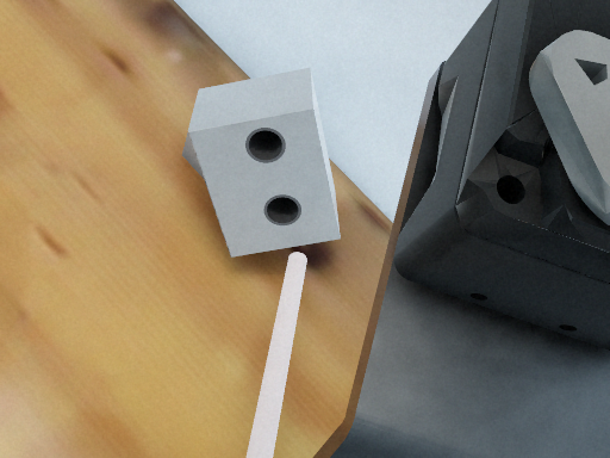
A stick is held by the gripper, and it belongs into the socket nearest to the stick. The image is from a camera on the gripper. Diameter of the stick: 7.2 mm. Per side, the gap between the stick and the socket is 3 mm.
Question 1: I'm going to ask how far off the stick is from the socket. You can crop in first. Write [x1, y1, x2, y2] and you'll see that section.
[200, 180, 350, 330]
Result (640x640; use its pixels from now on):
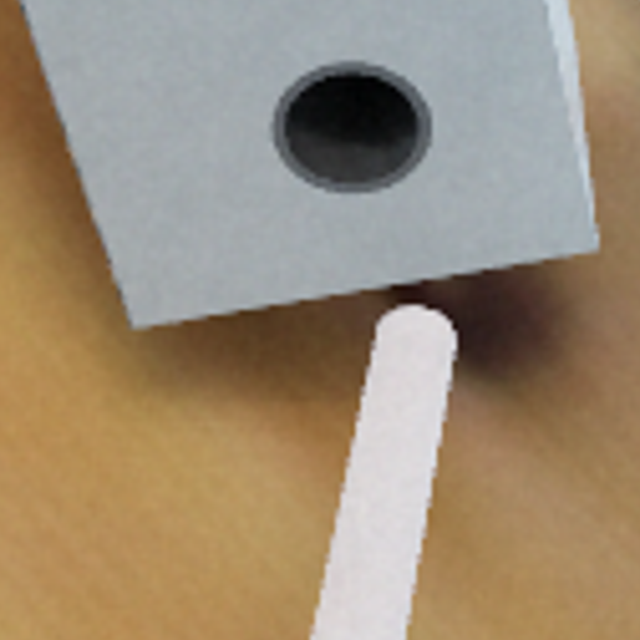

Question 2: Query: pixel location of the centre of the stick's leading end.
[417, 334]

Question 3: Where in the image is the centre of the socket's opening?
[352, 129]

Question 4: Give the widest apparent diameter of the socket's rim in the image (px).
135

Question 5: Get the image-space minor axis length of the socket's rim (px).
110

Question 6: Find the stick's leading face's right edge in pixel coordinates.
[456, 337]

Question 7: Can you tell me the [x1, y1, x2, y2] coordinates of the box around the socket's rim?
[285, 73, 419, 183]

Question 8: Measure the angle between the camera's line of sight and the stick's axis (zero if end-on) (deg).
39

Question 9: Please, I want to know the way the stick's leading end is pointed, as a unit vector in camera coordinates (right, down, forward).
[0.11, -0.58, 0.81]

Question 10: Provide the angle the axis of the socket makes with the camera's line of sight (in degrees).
35

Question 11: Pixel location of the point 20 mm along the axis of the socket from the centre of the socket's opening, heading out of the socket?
[350, 253]

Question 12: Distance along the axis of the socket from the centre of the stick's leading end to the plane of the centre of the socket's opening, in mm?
27.5 mm

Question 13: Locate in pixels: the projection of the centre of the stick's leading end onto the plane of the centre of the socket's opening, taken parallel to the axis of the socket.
[413, 158]

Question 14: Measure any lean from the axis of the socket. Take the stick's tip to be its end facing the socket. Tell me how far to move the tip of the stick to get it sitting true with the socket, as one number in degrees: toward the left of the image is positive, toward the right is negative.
8°

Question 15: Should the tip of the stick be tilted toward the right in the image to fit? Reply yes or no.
no

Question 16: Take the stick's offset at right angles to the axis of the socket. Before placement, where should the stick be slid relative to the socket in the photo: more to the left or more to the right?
It should be slid more to the left.

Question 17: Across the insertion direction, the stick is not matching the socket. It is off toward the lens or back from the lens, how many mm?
Back from the lens, 3.6 mm.

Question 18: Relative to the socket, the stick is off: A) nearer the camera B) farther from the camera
B

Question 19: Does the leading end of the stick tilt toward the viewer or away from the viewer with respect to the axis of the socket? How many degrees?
1 degree away
